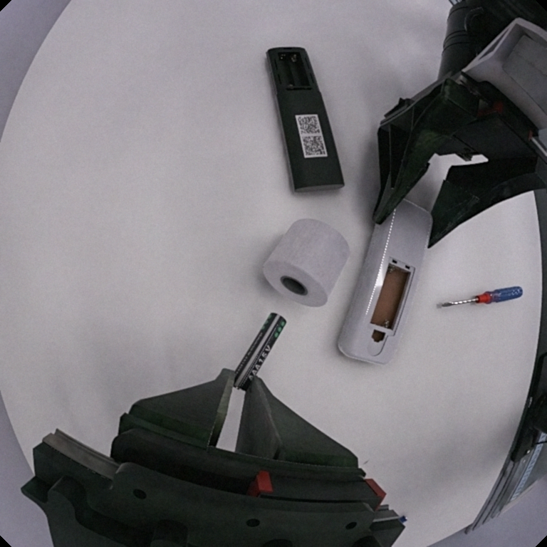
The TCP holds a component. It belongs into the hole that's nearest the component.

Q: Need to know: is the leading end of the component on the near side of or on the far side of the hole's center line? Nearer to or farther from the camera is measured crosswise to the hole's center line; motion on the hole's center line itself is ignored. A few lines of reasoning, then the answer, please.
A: Leading end at [278, 317], hole at [293, 286]
Gap along the axis ≈ 18.1 mm
Pushed straight in, it lands at [294, 291]
Its miss has a component of 3.9 px to the far side
Scale that way ≈ 0.73 px/mm
Offset = 3.9 / 0.73 = 5.3 mm
Final answer: Far side
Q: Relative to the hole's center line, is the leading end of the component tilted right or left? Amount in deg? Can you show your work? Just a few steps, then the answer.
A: Leading end at [278, 317]
30 mm back along its center line: [250, 364]
If it were straight, that would be at [249, 364]
The difference has a component of 0.9 px right
At about 1.97 px/mm, that's 0.9 / 1.97 = 0.5 mm
Its back end leans asin(0.5 / 30) = 1° that way, so its leading end points left
Final answer: 1 degree left
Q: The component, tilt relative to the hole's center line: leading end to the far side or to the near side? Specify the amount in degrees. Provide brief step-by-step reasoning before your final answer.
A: If it were straight, the component would be seen about 73° from end-on
It's seen about 70° from end-on
Its back end leans 73 - 70 = 3° to the near side, so its leading end points to the far side
Final answer: 3 degrees to the far side
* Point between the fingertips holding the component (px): [233, 401]
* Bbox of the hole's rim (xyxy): [282, 277, 305, 293]
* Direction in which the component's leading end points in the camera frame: [0.48, -0.74, 0.46]
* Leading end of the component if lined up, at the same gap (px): [277, 312]
